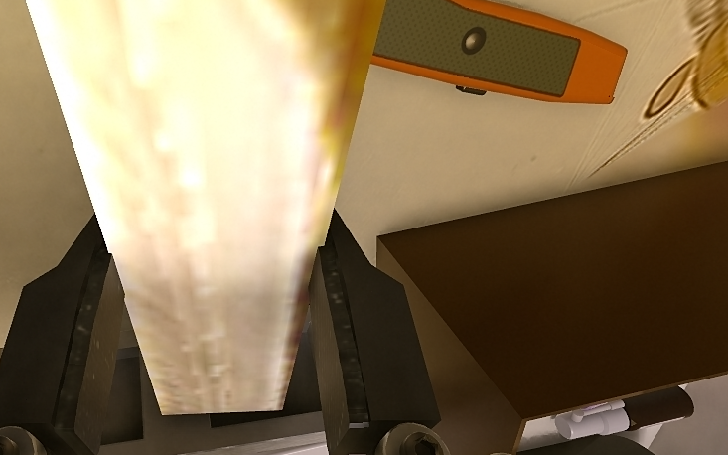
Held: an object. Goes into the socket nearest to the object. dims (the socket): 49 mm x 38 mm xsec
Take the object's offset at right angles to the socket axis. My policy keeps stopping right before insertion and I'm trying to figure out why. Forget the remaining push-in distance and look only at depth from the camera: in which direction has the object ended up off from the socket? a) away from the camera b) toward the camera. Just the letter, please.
b
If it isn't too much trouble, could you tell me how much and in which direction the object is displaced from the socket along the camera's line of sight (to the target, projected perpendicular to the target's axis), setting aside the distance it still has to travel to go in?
1 mm toward the camera
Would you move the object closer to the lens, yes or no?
No
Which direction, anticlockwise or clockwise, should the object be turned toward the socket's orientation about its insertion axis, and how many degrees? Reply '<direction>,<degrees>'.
anticlockwise,6
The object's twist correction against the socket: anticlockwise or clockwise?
The twist correction is anticlockwise.
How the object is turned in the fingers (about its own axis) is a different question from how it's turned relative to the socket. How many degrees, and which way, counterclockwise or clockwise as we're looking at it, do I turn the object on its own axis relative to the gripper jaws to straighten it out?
2 degrees clockwise
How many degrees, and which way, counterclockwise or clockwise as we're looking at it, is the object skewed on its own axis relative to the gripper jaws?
2 degrees counterclockwise
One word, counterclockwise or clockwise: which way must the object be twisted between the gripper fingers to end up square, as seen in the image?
clockwise
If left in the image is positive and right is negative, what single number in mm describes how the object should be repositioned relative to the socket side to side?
-17 mm
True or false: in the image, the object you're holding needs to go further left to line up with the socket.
False
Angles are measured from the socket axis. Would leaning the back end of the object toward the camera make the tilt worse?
No
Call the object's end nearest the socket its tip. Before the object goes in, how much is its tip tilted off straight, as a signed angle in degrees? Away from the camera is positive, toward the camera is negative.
-8°
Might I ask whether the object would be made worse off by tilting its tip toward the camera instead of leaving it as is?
Yes
